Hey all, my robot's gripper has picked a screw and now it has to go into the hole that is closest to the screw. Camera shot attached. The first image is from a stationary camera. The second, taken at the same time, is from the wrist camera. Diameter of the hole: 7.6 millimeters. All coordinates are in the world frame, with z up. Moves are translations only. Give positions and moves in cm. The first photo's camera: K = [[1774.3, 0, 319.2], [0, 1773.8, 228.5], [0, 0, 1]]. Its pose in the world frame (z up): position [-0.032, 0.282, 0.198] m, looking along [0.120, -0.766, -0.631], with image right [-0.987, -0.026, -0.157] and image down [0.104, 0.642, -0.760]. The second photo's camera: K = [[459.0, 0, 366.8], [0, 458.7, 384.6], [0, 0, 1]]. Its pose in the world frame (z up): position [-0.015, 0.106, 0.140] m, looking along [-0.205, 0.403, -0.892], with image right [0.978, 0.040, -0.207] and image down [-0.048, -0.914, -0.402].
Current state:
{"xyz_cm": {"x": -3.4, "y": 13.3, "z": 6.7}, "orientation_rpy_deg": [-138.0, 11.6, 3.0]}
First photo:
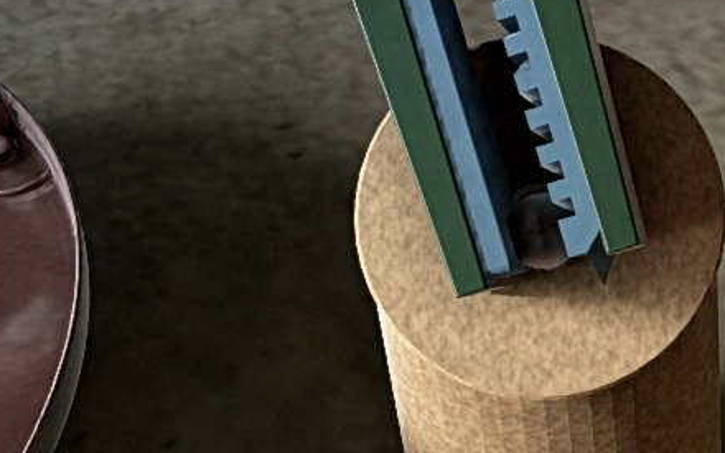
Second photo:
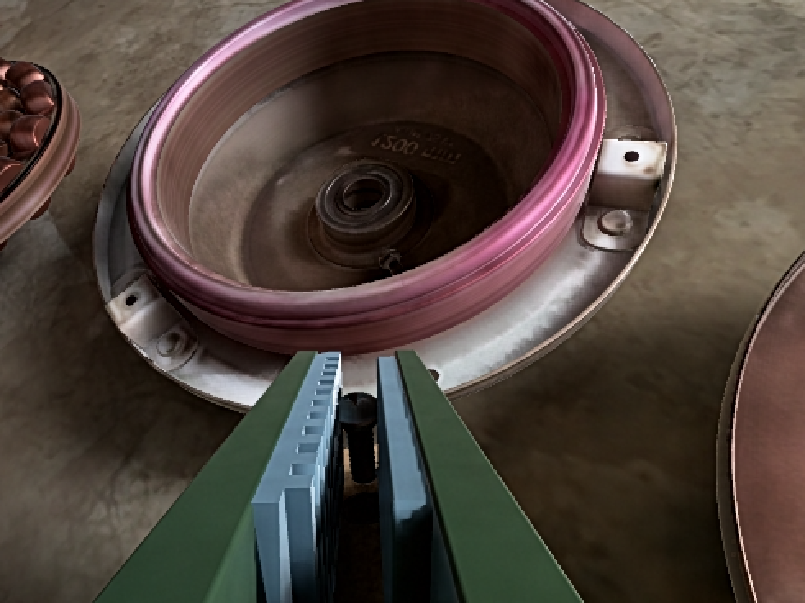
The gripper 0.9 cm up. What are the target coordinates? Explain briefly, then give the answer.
Now at {"x": -3.4, "y": 13.3, "z": 6.7}
Move by {"x": 0.0, "y": 0.0, "z": 0.9}
x: -3.4 + 0.0 = -3.4
y: 13.3 + 0.0 = 13.3
z: 6.7 + 0.9 = 7.6
=> {"x": -3.4, "y": 13.3, "z": 7.6}
